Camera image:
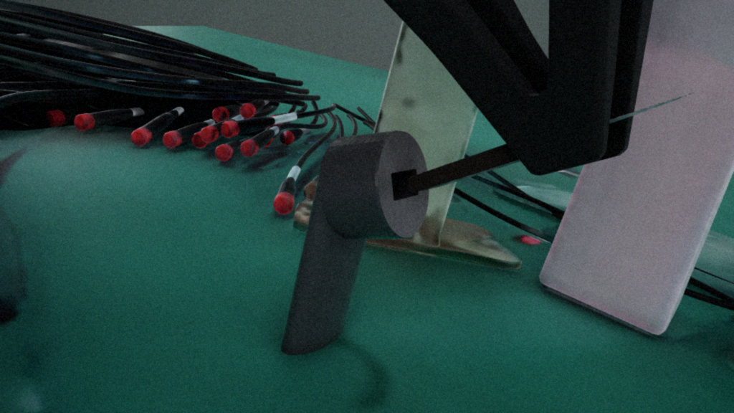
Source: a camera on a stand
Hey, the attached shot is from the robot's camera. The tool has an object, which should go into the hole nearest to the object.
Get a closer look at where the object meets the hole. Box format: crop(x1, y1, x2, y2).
crop(340, 90, 540, 290)
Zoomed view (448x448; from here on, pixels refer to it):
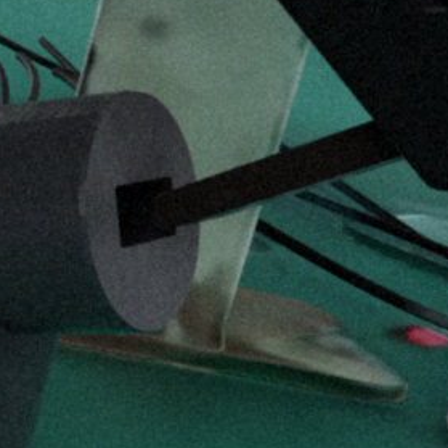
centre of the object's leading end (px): (179, 209)
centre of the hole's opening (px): (147, 211)
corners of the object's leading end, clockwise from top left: (145, 198), (202, 186), (212, 220), (155, 233)
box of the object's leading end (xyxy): [145, 186, 212, 233]
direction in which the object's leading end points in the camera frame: [-0.69, 0.22, 0.68]
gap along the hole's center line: 3.8 mm
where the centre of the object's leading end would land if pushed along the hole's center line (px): (149, 211)
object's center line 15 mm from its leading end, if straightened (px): (309, 201)

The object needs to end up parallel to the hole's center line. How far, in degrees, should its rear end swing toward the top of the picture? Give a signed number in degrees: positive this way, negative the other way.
-11

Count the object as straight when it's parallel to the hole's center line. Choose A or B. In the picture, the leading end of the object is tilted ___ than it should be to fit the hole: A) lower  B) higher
A

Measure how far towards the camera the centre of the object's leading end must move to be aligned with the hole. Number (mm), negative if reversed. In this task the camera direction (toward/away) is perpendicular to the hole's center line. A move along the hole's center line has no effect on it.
0.5

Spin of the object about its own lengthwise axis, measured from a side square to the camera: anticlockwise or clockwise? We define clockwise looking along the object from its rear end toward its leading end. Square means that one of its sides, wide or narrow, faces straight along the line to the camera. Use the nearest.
clockwise

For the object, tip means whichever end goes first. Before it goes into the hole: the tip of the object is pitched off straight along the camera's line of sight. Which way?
Away from the lens

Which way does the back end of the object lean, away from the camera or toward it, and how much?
Toward the camera, 12 degrees.
